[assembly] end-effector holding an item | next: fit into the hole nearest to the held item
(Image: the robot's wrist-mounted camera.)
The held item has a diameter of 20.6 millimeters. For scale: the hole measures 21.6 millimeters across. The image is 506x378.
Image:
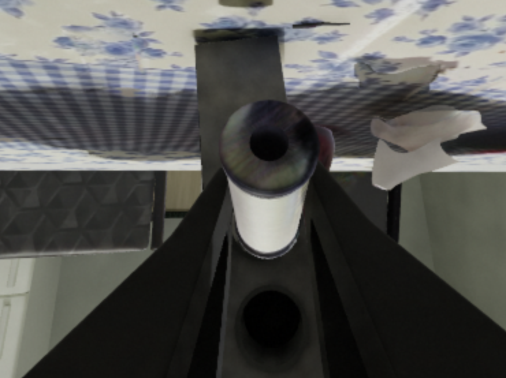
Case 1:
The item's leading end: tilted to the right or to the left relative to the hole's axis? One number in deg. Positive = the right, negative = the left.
-1.1

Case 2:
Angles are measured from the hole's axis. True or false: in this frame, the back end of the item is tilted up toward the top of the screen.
True

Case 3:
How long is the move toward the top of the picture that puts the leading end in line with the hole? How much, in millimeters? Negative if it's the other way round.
-0.7

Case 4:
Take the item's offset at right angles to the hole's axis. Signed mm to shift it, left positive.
3.0 mm

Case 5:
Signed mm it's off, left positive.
-3.0 mm
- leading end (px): (267, 222)
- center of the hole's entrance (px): (260, 223)
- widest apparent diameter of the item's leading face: 69 px
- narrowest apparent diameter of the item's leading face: 65 px
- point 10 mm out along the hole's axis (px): (259, 223)
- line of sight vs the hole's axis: 2.2°
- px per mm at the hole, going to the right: 2.7

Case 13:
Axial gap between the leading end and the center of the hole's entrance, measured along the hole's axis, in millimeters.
Unclear when looking along the axis: probably 19 to 36 mm. A look from the side would settle it.
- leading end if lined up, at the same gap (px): (258, 225)
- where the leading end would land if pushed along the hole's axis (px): (268, 221)
